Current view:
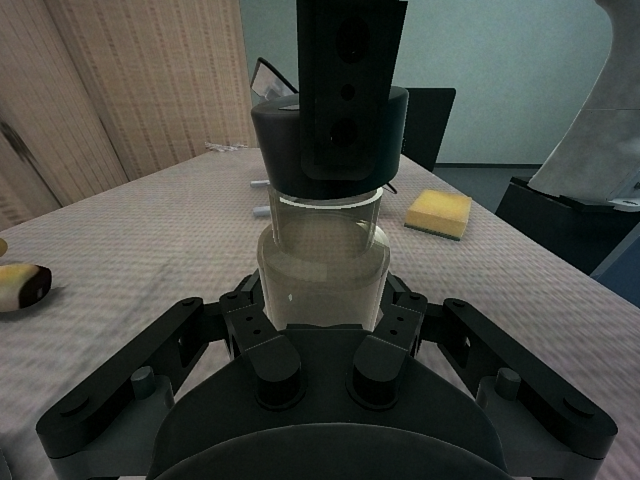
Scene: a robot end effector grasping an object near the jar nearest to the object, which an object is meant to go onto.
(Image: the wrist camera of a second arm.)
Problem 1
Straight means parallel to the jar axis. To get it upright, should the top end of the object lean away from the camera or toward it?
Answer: away
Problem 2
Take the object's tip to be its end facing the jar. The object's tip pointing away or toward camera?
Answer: away
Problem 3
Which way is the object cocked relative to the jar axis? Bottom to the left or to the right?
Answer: Right
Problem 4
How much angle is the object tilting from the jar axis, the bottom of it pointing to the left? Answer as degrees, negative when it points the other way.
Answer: -6.4
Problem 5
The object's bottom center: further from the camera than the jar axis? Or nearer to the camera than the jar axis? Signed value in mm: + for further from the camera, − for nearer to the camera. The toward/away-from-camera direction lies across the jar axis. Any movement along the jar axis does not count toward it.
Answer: 1.0
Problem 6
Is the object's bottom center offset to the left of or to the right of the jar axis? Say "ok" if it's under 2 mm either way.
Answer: Right
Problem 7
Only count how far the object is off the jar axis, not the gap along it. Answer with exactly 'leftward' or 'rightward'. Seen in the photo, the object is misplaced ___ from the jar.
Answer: rightward
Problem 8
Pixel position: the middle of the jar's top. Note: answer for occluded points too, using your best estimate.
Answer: x=324, y=185
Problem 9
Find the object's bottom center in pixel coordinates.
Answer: x=331, y=168
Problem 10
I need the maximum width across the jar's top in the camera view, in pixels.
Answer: 116 px
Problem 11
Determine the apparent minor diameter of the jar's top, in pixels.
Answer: 38 px
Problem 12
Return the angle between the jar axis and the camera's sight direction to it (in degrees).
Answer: 72.0°
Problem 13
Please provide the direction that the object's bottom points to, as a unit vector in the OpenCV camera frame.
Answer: [0.10, 0.75, 0.65]
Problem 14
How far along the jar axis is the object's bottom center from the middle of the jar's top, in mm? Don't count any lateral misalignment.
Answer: 8.3 mm
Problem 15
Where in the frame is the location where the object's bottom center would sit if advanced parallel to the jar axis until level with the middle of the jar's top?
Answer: x=331, y=185
